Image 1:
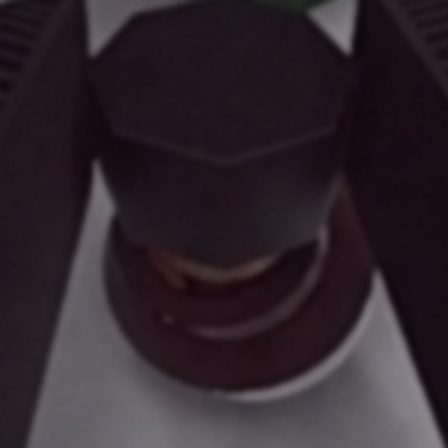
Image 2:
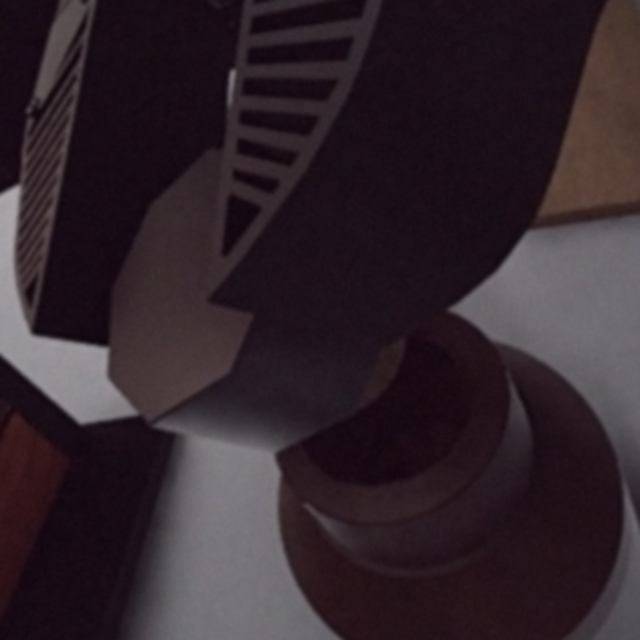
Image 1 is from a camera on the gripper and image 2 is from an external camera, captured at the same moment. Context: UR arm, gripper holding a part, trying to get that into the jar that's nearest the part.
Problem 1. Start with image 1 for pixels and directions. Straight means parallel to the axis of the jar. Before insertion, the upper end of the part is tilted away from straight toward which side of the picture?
Right
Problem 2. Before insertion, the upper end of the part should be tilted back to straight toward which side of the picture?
Left
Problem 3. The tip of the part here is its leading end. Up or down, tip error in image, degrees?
Down 23°
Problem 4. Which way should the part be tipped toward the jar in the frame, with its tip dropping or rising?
rising
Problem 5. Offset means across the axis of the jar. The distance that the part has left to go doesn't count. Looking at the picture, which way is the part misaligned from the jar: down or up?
Down
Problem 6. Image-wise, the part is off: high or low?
Low
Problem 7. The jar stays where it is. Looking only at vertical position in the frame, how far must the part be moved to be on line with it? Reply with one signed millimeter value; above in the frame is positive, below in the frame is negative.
+3.5 mm
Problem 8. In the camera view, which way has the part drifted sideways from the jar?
To the right
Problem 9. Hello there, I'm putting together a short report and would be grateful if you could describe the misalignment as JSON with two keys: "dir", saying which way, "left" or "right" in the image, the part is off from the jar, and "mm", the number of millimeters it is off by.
{"dir": "right", "mm": 2.8}
